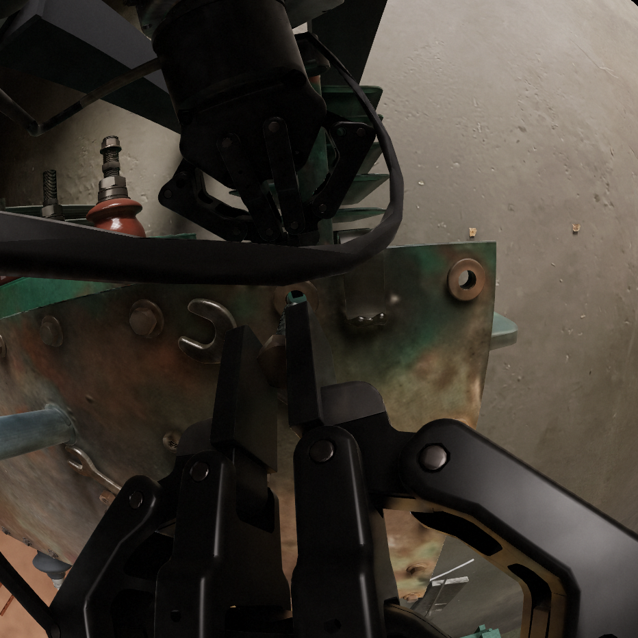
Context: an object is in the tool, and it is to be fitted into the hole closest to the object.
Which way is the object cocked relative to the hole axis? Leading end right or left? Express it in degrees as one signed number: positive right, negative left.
-0.7
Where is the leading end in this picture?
(293, 312)
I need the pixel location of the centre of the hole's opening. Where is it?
(295, 300)
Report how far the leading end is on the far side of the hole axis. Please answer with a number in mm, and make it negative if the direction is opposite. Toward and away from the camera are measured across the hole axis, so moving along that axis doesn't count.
-4.1
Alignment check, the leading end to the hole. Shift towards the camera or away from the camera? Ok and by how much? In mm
4.1 mm away
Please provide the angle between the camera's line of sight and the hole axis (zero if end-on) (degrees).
16.3
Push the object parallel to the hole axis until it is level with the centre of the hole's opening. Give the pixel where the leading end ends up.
(298, 293)
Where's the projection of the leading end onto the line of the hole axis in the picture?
(290, 321)
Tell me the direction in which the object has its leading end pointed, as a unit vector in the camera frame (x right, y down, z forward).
[0.02, -0.39, 0.92]
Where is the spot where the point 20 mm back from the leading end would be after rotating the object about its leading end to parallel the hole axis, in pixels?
(289, 329)
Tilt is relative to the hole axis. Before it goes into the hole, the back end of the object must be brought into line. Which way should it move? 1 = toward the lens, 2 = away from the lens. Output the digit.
1
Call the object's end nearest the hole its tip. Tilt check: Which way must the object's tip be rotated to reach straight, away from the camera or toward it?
The tip must be rotated 1.6° away from the camera.
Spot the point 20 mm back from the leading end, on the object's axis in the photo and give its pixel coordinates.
(289, 331)
